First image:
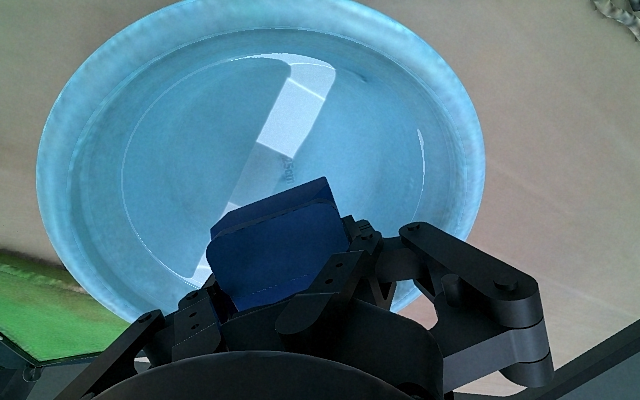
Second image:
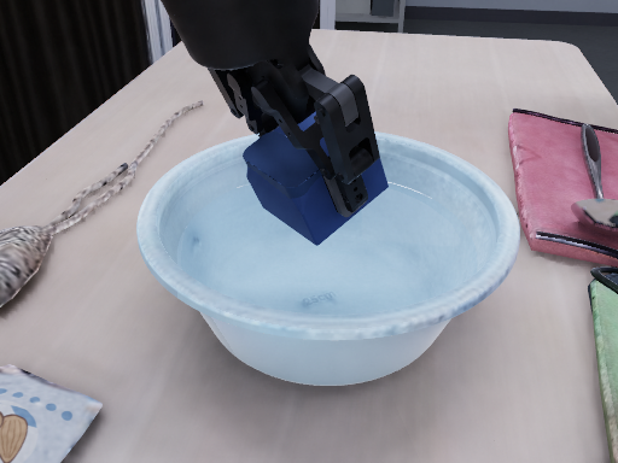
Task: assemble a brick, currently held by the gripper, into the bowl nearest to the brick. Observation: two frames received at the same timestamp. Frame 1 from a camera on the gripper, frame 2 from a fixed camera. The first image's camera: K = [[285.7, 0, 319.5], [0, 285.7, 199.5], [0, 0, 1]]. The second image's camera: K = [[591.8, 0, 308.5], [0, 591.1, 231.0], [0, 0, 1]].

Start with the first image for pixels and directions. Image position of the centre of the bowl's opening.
[288, 228]

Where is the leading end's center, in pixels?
[293, 242]

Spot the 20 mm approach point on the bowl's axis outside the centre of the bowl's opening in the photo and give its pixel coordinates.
[291, 249]

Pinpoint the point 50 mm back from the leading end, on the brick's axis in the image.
[288, 283]

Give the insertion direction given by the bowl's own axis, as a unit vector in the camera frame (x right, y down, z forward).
[-0.17, -0.55, 0.82]

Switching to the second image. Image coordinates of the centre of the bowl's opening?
[326, 218]

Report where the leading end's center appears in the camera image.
[323, 197]

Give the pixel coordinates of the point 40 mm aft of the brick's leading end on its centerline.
[306, 155]

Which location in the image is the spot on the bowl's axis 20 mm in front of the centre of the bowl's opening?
[327, 193]

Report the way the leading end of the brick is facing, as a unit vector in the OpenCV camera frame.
[0.30, 0.64, 0.71]

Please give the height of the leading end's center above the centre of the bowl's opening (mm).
16 mm

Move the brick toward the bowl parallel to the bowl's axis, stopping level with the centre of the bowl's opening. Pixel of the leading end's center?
[323, 217]

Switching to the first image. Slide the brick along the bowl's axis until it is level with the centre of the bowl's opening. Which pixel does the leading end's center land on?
[291, 226]

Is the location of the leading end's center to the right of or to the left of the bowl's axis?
Right

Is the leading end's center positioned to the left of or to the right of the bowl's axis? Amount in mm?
Right, 2 mm

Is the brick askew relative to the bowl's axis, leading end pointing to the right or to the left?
Right

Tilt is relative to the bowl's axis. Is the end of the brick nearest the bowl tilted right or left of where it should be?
right

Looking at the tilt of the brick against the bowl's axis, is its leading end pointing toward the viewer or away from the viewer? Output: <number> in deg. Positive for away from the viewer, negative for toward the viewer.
22

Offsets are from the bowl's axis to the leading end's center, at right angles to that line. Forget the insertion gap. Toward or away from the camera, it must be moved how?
Away from the camera

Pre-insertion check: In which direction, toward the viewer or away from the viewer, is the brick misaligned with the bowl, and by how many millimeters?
Toward the viewer, 2 mm

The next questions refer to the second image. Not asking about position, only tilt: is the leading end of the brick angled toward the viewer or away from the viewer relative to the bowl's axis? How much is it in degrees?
Away, 15 degrees

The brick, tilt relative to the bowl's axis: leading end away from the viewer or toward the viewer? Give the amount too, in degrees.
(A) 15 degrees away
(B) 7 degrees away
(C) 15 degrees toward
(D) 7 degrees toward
A
